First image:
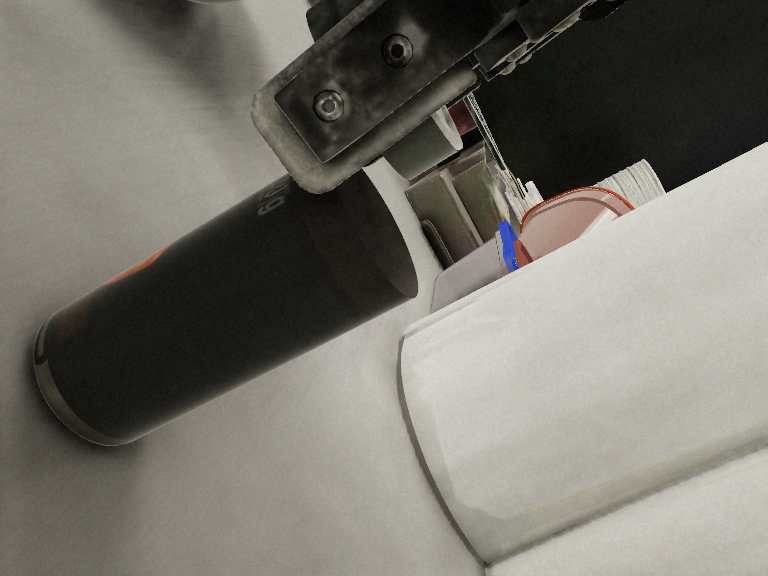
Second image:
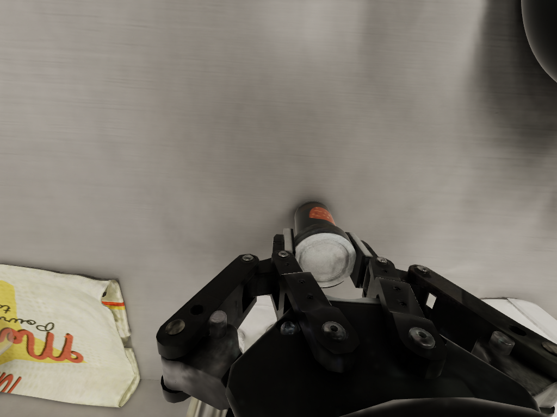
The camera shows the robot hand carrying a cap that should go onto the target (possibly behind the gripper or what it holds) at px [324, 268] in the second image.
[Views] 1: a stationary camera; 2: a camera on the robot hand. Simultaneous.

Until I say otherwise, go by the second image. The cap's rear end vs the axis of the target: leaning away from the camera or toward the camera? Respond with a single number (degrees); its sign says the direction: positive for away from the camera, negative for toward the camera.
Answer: -1

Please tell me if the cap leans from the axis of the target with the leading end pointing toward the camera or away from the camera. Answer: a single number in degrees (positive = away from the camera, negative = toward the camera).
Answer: 1

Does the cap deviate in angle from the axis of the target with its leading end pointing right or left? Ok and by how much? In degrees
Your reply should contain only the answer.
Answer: left, 1°

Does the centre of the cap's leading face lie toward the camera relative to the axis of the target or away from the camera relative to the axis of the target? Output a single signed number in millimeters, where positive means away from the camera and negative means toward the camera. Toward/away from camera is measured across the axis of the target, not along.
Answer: -26.6

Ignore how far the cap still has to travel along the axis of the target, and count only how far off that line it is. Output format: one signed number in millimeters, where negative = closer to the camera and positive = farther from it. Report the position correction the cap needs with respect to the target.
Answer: 26.6
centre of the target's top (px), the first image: (376, 221)
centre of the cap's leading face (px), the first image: (362, 96)
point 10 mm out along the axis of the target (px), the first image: (412, 201)
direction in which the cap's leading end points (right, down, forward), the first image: [-0.84, 0.47, 0.27]
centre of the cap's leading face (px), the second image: (320, 250)
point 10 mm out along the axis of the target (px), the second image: (327, 277)
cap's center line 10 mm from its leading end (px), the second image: (322, 259)
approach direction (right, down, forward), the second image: [0.03, -0.41, 0.91]
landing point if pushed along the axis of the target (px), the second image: (318, 239)
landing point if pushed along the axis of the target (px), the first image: (311, 128)

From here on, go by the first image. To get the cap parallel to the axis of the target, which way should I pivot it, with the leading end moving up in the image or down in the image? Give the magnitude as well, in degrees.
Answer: up, 1°

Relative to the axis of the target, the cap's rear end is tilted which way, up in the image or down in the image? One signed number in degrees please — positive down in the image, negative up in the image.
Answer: -1
